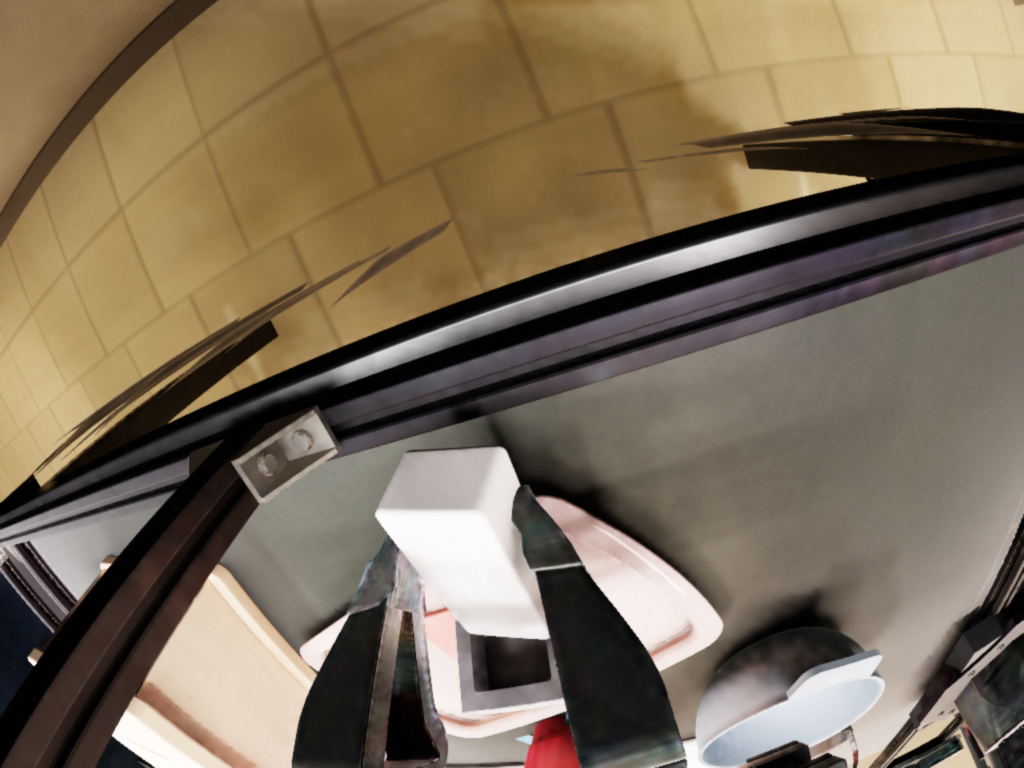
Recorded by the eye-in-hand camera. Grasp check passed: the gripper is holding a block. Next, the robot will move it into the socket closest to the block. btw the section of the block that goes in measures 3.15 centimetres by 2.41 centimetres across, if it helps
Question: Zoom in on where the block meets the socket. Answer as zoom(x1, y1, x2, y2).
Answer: zoom(280, 428, 620, 768)
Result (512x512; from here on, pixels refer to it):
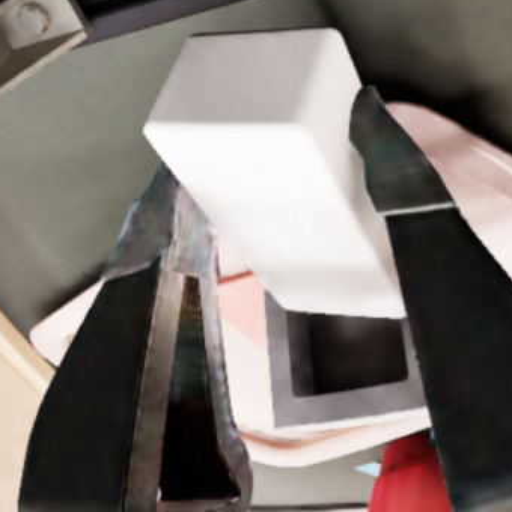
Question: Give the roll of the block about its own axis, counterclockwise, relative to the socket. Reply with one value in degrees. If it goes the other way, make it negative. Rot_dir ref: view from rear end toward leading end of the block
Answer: -13
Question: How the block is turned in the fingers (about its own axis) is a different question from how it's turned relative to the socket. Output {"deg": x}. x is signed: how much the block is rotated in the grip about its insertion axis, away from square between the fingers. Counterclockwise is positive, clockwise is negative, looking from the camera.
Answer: {"deg": -16}
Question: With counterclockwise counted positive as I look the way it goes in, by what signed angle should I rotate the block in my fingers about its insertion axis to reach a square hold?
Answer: 16°
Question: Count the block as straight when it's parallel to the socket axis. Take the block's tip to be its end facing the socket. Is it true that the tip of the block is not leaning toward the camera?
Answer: Yes
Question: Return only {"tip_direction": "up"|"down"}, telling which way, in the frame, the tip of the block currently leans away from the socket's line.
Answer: {"tip_direction": "down"}
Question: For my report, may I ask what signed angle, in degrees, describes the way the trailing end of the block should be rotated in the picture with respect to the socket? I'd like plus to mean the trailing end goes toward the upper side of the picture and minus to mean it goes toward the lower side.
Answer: -18°
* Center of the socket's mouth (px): [343, 343]
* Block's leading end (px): [354, 272]
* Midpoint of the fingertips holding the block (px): [269, 114]
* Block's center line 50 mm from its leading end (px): [282, 153]
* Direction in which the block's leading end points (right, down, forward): [0.28, 0.79, 0.54]
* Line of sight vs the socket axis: 30 degrees
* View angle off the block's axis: 32 degrees
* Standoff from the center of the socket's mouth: 7.3 mm
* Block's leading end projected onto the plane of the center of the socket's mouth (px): [368, 277]
